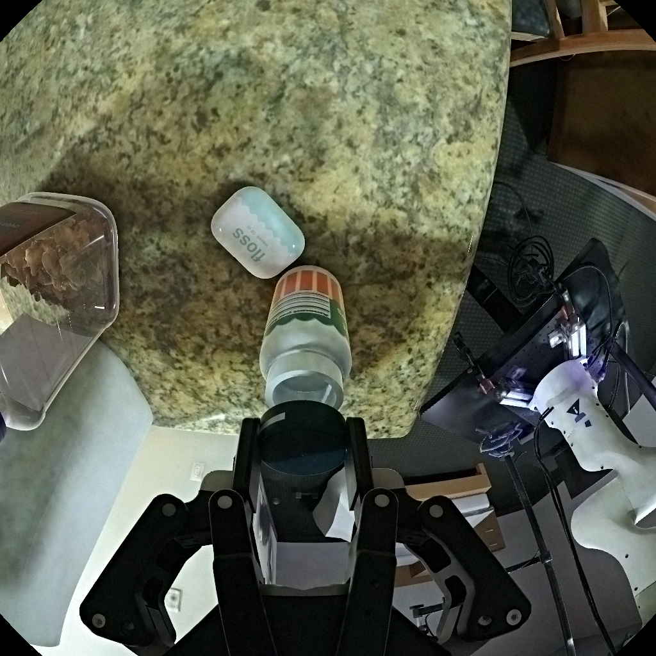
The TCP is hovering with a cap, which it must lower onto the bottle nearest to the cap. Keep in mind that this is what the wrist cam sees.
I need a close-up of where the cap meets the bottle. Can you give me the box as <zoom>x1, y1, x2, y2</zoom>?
<zoom>230, 340, 390, 500</zoom>
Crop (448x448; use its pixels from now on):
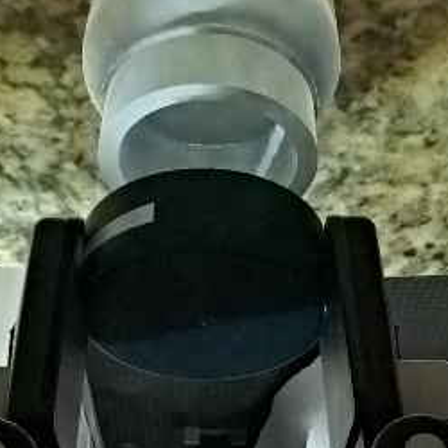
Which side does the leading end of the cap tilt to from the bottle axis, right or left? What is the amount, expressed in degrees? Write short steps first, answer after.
Leading end at [203, 249]
10 mm back along its center line: [203, 299]
If it were straight, that would be at [203, 300]
The difference has a component of 0.7 px right
At about 6.39 px/mm, that's 0.7 / 6.39 = 0.1 mm
Its rear end leans asin(0.1 / 10) = 1° that way, so its leading end points left
So: left, 1°
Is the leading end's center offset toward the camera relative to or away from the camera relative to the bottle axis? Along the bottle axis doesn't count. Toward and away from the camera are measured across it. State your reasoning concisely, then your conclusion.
Leading end at [203, 249], bottle at [207, 165]
Gap along the axis ≈ 14.7 mm
Pushed straight on, it lands at [204, 182]
Its miss has a component of 17.3 px away from the camera
Scale that way ≈ 3.72 px/mm
Offset = 17.3 / 3.72 = 4.7 mm
So: away
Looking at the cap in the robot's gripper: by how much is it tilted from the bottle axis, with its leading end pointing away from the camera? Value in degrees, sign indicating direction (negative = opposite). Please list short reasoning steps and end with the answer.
If it were straight, the cap would be seen about 54° from end-on
It's seen about 52° from end-on
Its rear end leans 54 - 52 = 2° toward the camera, so its leading end points away from the camera
So: 2
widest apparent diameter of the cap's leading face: 245 px
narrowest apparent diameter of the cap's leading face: 150 px
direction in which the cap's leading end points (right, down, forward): [-0.06, -0.54, 0.84]
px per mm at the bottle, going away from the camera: 3.8
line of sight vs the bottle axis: 49°
